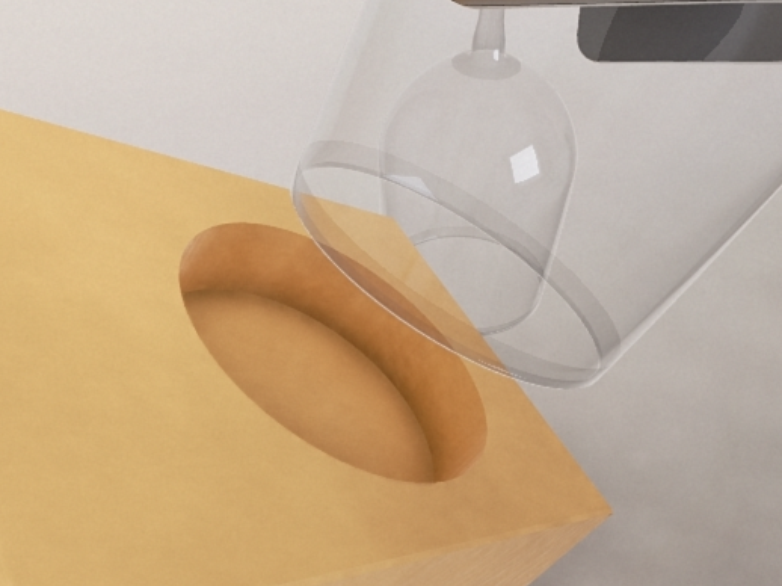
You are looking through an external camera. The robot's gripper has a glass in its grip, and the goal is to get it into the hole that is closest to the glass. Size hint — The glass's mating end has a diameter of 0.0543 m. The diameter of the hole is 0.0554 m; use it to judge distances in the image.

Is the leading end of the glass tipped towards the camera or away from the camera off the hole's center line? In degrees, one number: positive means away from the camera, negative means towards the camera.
-1
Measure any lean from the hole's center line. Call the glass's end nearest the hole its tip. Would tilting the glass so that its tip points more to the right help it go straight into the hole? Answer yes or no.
no
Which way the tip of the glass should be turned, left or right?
It should be turned to the left.
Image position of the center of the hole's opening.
[347, 341]
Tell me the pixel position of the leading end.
[453, 269]
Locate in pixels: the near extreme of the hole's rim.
[278, 422]
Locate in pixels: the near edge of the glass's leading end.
[412, 330]
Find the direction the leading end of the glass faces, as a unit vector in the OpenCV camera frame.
[-0.50, 0.73, 0.47]
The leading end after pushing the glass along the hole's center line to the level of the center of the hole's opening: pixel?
[377, 364]
